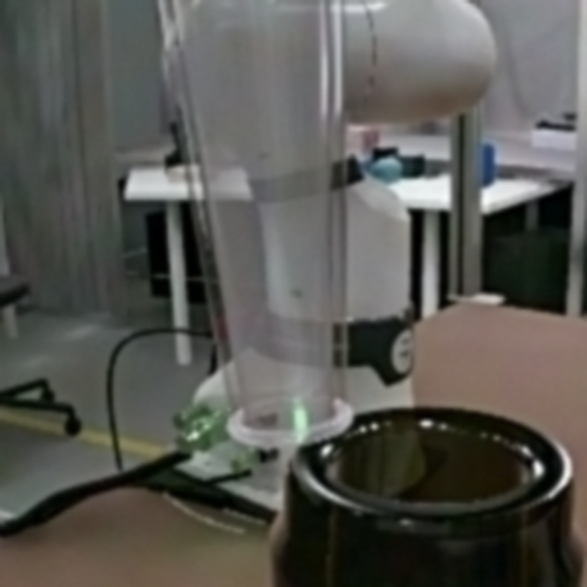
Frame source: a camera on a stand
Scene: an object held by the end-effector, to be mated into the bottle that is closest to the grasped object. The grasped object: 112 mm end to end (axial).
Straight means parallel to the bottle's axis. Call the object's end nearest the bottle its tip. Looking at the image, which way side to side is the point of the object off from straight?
Right
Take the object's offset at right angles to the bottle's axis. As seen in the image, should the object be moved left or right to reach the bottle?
Right
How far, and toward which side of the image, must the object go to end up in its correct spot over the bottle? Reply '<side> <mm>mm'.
right 13.7mm
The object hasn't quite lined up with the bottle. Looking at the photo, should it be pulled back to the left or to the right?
It should be pulled back to the right.
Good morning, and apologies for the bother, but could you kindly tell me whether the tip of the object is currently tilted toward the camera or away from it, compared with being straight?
Toward
